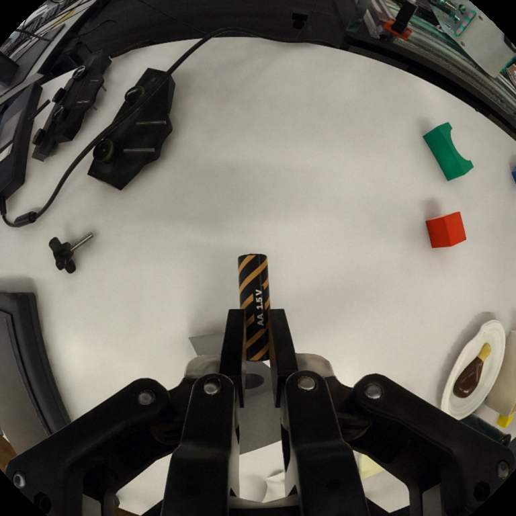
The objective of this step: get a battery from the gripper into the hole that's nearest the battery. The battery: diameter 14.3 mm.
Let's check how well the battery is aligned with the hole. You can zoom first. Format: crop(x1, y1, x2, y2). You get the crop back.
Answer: crop(190, 240, 370, 420)
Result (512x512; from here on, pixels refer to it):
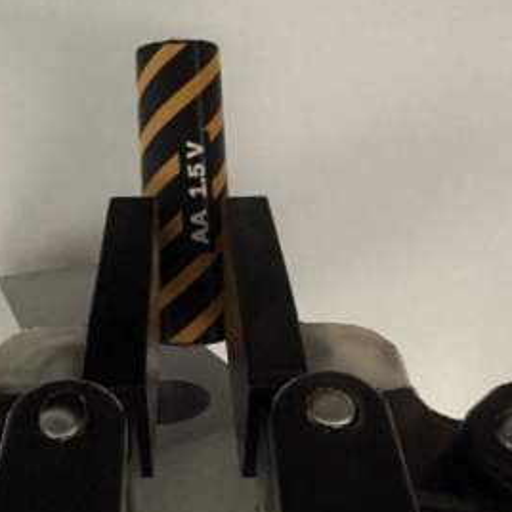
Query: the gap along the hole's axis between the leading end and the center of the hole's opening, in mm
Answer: 13.5 mm
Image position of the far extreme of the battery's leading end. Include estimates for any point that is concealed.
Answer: (191, 327)
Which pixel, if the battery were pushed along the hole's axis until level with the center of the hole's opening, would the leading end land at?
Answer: (198, 405)
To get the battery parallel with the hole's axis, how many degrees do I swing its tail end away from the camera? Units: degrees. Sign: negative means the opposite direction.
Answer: -11
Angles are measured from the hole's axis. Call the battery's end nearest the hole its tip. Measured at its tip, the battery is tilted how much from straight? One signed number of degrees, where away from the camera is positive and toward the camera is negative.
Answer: -11°
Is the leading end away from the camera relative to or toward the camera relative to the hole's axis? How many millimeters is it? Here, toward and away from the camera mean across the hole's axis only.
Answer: toward, 2.5 mm
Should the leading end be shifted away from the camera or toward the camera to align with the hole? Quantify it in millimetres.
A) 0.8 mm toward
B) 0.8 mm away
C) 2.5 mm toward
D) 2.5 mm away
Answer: D
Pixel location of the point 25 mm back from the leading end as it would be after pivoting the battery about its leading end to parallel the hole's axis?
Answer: (183, 192)
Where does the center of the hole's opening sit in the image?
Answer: (164, 400)
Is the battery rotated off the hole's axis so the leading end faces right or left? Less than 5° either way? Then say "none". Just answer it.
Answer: none
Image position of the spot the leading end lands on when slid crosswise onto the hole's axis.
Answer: (158, 333)
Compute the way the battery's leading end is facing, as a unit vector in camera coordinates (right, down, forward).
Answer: [0.06, 0.98, -0.19]
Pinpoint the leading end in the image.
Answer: (193, 337)
